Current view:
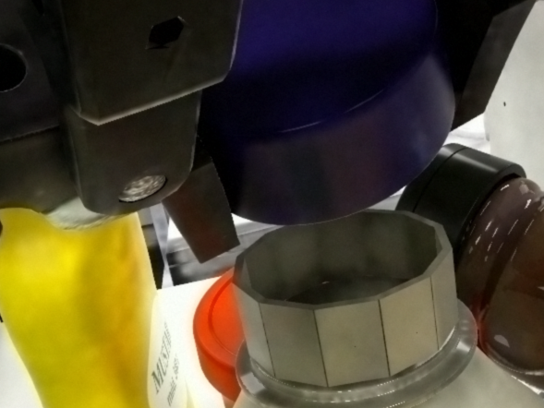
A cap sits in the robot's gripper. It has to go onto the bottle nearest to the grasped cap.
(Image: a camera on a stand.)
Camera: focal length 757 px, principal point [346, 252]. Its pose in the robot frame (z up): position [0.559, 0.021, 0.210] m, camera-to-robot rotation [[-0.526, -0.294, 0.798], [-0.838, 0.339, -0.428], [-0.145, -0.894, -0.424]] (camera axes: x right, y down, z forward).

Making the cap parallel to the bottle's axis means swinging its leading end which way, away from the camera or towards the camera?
Towards
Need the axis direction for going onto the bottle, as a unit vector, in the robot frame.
[0.00, 0.00, -1.00]
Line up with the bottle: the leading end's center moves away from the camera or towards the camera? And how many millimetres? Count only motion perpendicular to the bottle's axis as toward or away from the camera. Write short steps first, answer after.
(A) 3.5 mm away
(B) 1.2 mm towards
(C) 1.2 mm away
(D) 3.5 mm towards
Leading end at [323, 126], bottle at [340, 252]
Gap along the axis ≈ 19.7 mm
Pushed straight on, it lands at [342, 242]
Its miss has a component of 9.0 px away from the camera
Scale that way ≈ 2.59 px/mm
Offset = 9.0 / 2.59 = 3.5 mm
So: D
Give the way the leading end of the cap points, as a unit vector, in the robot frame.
[0.29, -0.29, -0.91]
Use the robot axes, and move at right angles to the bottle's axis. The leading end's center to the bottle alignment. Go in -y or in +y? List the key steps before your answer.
Move right ≈ -0.5 mm, along [-0.47, -0.88, 0.00]
Move away from the camera ≈ -3.5 mm, along [0.88, -0.47, 0.00]
y: -0.5 × -0.88 + -3.5 × -0.47 = 2.1 mm
So: +y
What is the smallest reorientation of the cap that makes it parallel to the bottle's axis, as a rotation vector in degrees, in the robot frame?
[17, 17, 0]
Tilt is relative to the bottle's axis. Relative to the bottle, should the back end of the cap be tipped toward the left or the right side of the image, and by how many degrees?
Toward the right side, 7 degrees
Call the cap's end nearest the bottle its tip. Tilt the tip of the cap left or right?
Left
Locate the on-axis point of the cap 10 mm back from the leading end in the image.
[305, 73]
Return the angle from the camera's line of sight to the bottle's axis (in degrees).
65
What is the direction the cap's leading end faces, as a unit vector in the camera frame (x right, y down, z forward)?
[0.22, 0.63, 0.74]
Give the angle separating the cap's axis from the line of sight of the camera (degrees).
51
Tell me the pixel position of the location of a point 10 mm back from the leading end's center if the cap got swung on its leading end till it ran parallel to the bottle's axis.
[312, 60]
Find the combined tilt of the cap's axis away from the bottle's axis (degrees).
24
